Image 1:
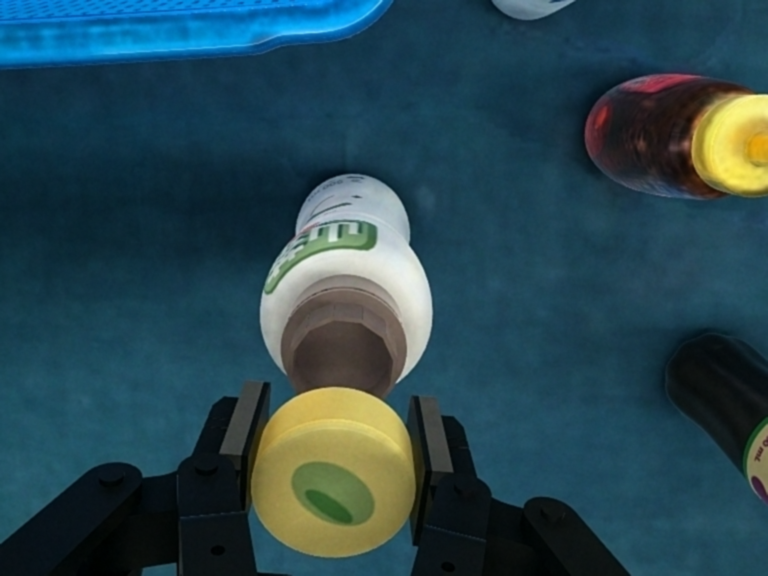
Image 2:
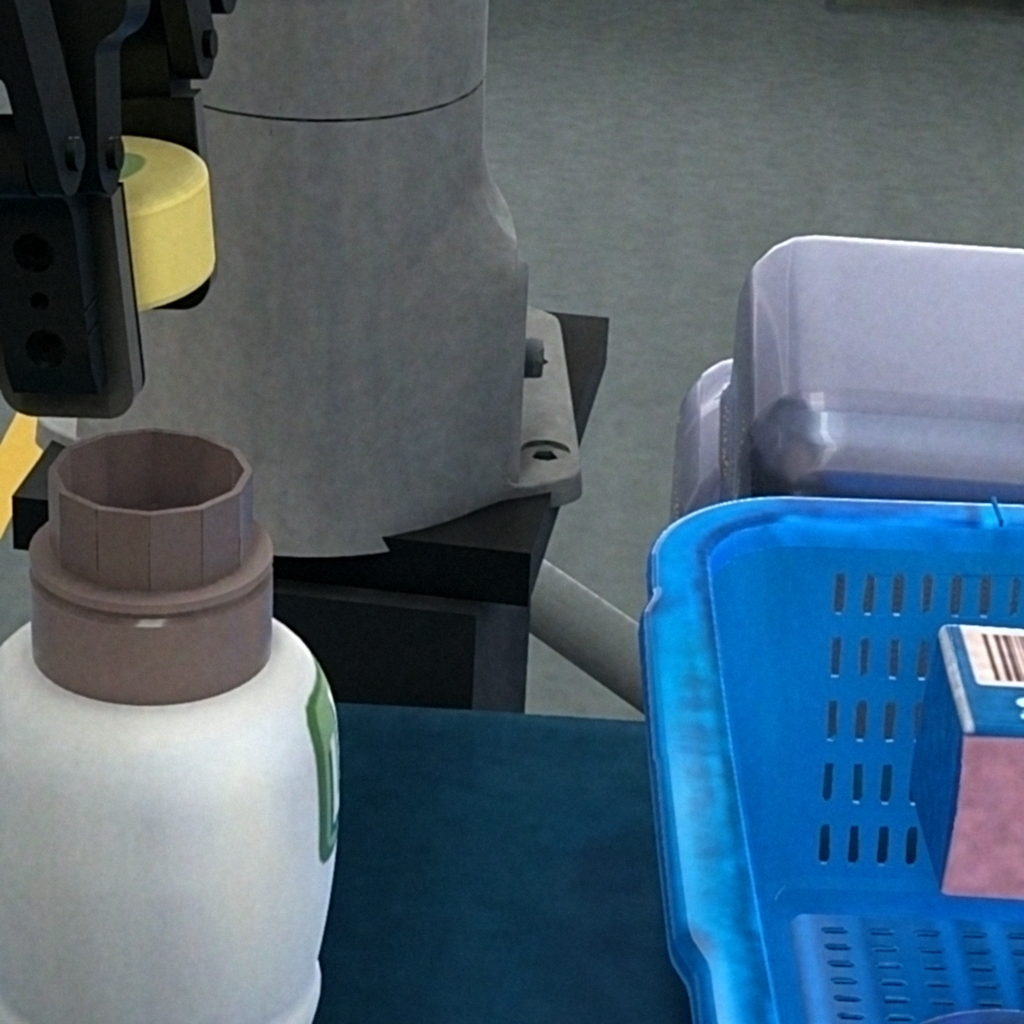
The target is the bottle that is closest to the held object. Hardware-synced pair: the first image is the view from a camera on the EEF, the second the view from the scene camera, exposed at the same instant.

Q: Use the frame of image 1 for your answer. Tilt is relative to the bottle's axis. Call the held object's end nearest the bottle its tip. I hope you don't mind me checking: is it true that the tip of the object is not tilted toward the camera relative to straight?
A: No

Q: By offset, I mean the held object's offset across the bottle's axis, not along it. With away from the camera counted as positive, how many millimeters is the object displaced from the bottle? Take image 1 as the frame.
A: 9.3 mm

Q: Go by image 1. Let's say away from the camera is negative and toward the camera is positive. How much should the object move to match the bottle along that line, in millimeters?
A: +9.3 mm
